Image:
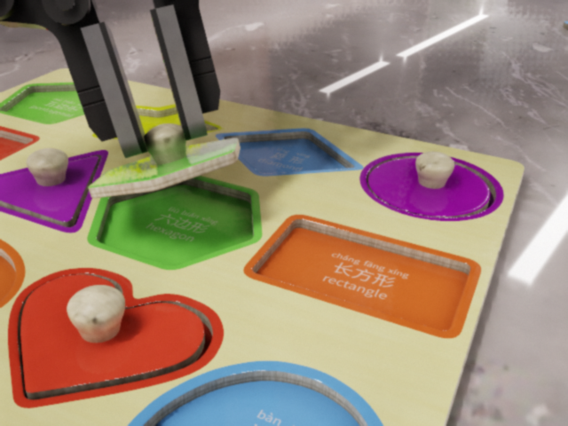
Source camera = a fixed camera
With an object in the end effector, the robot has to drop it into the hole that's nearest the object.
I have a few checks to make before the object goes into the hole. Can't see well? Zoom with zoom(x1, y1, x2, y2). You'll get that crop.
zoom(30, 30, 350, 350)
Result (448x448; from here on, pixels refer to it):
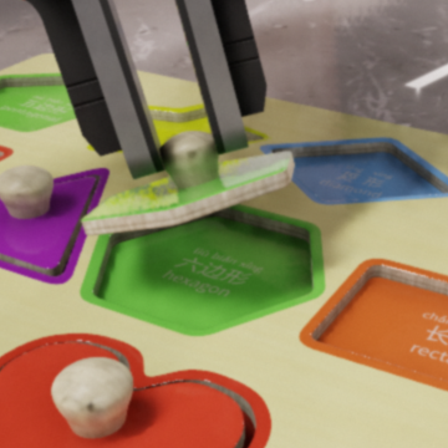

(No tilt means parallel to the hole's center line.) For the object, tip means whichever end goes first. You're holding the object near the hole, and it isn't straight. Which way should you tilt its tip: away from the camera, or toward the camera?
away

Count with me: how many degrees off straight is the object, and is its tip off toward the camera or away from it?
18 degrees, toward the camera.

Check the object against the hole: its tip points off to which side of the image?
Right

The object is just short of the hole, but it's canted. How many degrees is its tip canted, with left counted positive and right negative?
-12°

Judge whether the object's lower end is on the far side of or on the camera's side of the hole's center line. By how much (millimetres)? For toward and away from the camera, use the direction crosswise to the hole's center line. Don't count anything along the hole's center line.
far side, 3 mm

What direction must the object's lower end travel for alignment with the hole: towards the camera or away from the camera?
towards

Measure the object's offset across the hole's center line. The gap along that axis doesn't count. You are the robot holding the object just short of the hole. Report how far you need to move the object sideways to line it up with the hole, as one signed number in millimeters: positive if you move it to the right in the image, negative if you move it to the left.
+2 mm

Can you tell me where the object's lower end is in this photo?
(196, 198)

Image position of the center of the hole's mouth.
(207, 259)

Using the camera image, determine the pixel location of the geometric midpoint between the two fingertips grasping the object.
(181, 126)

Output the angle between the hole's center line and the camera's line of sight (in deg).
59°

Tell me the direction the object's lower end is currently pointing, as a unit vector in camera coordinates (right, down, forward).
[0.24, 0.93, 0.27]

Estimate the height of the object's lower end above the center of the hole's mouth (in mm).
14 mm

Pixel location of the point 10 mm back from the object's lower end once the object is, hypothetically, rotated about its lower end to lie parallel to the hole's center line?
(193, 157)

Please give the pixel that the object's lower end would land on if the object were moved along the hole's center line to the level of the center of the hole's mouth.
(200, 252)
